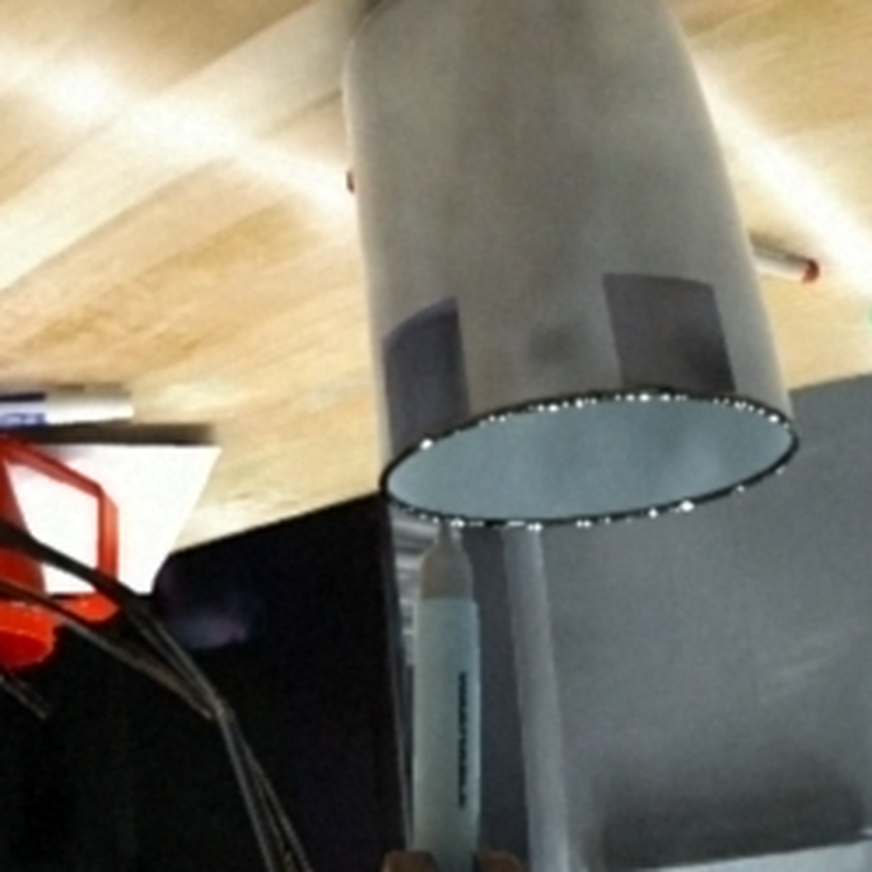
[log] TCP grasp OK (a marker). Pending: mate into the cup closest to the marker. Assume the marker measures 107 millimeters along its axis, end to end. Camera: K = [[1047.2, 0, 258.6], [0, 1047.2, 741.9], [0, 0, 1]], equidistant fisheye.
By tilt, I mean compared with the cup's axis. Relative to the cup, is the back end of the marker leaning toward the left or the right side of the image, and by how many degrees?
Toward the left side, 4 degrees

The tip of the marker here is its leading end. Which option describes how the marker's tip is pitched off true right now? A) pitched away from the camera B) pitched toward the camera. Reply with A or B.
A

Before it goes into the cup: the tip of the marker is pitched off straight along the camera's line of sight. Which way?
Away from the lens

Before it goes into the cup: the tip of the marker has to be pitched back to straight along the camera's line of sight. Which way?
Toward the lens

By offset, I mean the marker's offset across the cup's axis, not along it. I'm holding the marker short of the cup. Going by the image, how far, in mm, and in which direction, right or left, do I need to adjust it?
26 mm, right

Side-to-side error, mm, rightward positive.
-26 mm
